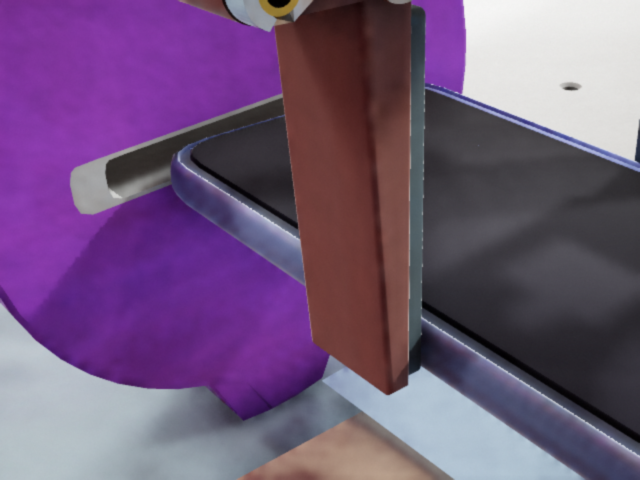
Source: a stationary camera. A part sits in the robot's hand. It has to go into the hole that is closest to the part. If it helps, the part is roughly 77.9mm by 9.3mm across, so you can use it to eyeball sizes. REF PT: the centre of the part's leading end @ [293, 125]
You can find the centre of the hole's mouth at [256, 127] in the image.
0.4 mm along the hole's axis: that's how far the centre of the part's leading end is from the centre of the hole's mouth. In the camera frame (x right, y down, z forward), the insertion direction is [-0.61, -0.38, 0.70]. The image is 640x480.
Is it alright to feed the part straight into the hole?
No. Roll the part 3° counterclockwise, as seen from its back end. Shift the part 4 mm toward the bottom of the picture and 10 mm to the near side. Then guide it straight in.

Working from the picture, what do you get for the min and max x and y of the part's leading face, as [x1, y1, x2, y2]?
[177, 83, 395, 172]

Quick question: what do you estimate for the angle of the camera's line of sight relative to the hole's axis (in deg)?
40°

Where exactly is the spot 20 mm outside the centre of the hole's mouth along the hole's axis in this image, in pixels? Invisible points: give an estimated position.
[307, 154]

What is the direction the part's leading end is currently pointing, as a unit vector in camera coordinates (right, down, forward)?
[-0.60, -0.37, 0.71]

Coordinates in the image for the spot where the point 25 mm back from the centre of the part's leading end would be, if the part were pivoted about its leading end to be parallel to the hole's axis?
[359, 158]

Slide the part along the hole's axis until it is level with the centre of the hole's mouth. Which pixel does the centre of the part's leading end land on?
[292, 125]
